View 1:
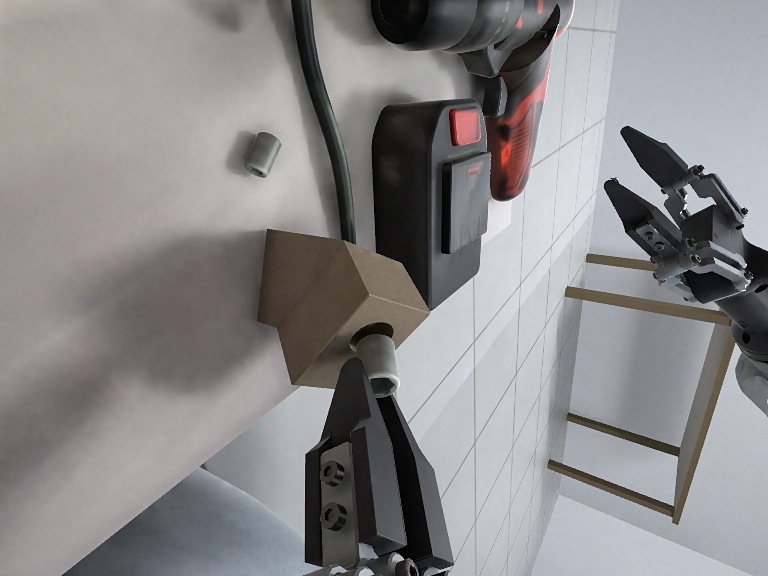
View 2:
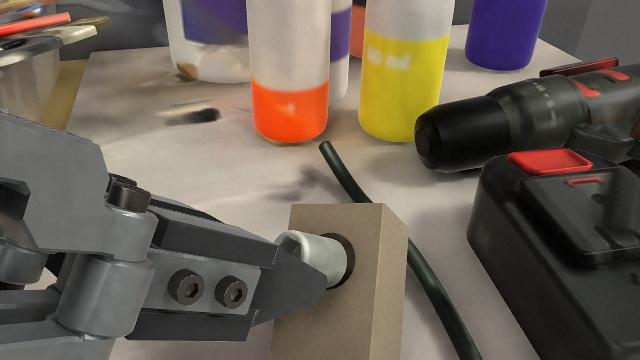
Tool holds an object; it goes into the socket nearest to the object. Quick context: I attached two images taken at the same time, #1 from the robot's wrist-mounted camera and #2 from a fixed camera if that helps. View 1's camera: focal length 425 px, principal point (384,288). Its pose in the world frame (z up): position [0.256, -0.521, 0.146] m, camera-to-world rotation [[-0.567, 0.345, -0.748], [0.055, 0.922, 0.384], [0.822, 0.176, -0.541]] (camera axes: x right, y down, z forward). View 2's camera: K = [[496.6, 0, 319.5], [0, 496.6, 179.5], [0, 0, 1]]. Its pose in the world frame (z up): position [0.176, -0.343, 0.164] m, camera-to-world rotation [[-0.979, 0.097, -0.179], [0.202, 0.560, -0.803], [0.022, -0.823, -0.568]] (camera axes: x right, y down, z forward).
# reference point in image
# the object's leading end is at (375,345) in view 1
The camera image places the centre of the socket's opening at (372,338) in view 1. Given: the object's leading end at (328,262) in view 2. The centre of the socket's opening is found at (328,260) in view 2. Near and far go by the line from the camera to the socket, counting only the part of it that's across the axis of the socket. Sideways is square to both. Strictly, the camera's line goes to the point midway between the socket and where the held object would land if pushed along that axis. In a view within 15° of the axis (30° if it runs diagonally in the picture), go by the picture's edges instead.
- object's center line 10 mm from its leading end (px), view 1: (377,368)
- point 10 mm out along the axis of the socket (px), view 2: (313,253)
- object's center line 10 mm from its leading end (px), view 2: (306,259)
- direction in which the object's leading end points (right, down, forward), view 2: [0.63, 0.23, 0.74]
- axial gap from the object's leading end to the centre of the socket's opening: 2.3 mm
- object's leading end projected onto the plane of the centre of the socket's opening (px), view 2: (332,264)
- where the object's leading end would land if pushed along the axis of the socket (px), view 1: (373,340)

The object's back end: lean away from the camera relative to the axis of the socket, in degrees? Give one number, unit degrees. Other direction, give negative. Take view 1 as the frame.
-8.0

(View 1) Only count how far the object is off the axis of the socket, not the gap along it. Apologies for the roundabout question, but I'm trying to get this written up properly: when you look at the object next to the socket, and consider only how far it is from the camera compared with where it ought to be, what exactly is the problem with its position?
It's too far from the camera

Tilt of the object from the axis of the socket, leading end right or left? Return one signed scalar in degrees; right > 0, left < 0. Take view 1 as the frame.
13.8
